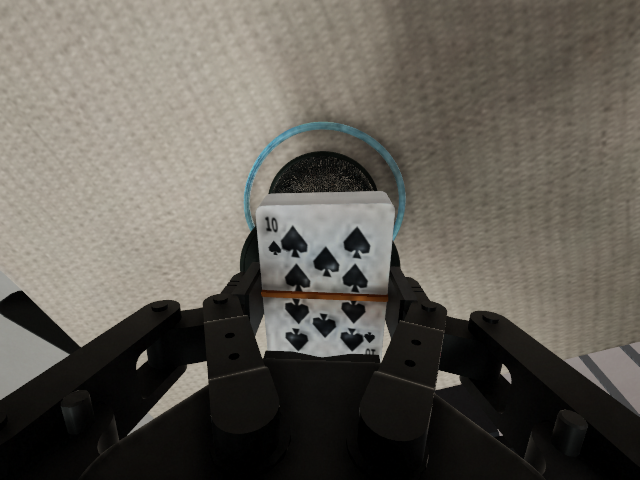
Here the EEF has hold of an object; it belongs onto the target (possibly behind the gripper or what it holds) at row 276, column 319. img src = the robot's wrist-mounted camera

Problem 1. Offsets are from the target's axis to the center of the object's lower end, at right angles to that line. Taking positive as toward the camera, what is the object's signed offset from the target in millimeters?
+7.7 mm
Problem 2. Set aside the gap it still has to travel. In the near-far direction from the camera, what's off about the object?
It's too near the camera.
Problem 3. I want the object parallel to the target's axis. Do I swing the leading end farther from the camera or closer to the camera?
closer
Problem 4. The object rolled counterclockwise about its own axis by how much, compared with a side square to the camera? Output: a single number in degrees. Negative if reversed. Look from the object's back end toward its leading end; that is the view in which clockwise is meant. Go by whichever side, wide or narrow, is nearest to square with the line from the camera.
3
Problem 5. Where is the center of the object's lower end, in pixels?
(325, 275)
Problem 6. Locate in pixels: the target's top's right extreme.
(400, 282)
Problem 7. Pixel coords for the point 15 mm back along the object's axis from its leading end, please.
(325, 291)
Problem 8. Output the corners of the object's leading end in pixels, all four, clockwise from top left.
(257, 193), (390, 190), (381, 341), (274, 342)
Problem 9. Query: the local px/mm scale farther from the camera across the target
1.6
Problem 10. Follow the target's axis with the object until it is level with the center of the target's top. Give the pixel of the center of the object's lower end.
(326, 265)
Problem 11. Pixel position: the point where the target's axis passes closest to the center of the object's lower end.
(318, 287)
